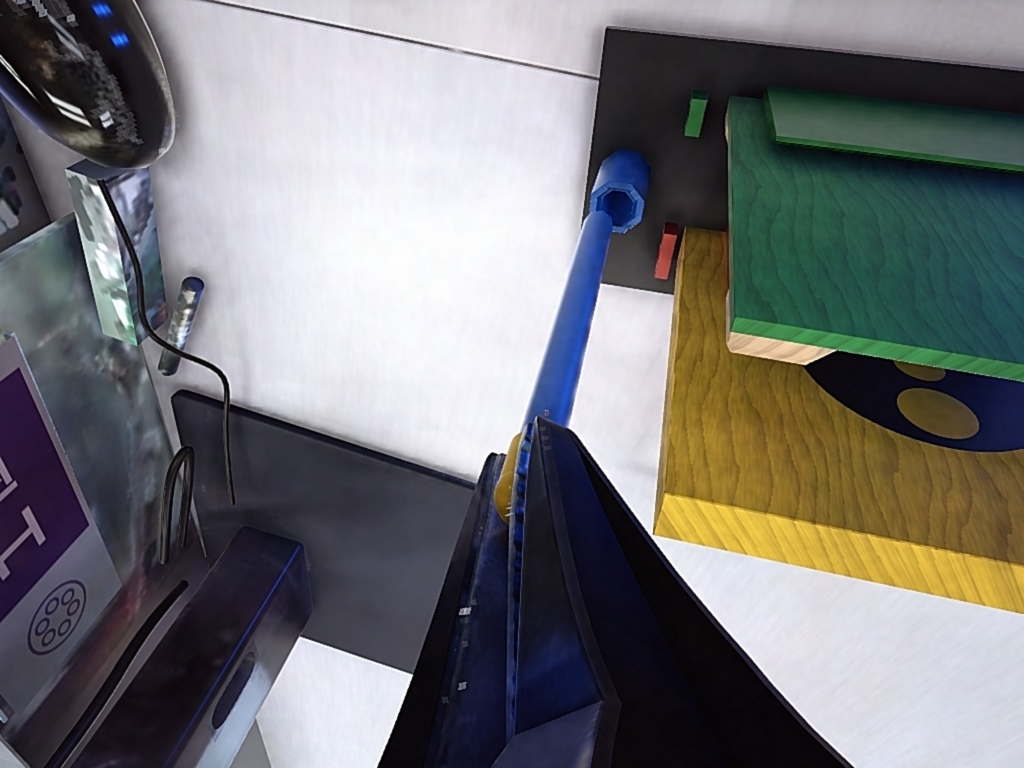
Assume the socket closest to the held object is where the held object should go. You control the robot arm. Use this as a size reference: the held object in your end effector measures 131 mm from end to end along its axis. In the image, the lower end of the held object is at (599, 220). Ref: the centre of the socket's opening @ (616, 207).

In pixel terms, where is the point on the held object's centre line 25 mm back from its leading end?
(590, 254)
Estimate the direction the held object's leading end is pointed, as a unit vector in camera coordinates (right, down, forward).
[0.21, -0.61, 0.77]
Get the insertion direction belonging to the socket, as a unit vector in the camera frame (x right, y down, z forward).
[0.23, -0.62, 0.75]
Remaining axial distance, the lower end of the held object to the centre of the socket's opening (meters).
0.0089 m
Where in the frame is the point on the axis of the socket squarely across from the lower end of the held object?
(613, 218)
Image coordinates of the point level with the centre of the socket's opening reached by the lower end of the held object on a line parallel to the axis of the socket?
(602, 209)
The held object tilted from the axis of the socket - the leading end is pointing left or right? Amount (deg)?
1.0 degrees left
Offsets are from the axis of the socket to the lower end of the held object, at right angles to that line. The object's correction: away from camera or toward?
Toward the camera.
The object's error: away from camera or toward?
Away from the camera.
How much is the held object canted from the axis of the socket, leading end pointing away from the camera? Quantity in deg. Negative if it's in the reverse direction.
1.2
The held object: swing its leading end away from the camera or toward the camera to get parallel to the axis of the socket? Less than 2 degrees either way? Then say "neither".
neither
